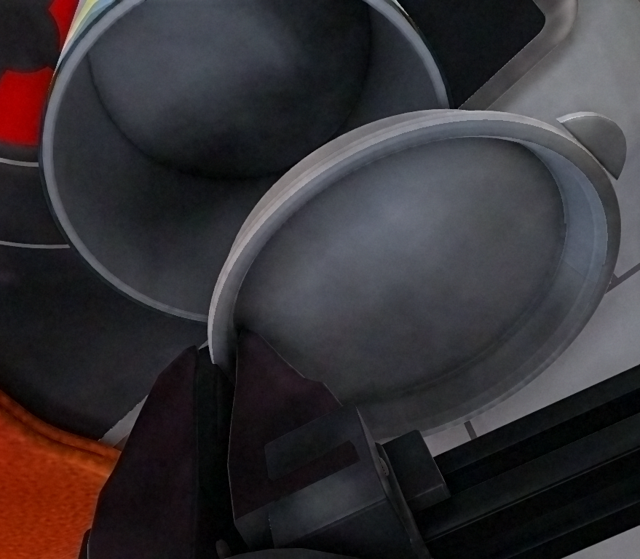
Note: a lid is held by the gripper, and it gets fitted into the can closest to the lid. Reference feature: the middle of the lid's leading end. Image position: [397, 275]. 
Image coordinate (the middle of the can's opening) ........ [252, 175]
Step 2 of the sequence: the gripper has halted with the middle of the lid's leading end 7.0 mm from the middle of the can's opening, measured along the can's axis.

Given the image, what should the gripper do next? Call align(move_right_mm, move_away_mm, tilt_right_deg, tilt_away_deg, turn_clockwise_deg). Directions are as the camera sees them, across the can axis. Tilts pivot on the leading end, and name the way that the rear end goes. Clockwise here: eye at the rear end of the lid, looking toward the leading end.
align(-17.1, -21.8, -6, -3, 0)
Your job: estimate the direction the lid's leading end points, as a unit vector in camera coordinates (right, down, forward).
[-0.22, -0.62, 0.75]
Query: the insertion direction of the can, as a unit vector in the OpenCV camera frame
[-0.10, -0.63, 0.77]
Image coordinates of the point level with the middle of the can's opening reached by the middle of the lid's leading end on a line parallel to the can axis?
[387, 249]
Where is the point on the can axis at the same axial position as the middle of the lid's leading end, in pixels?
[257, 199]
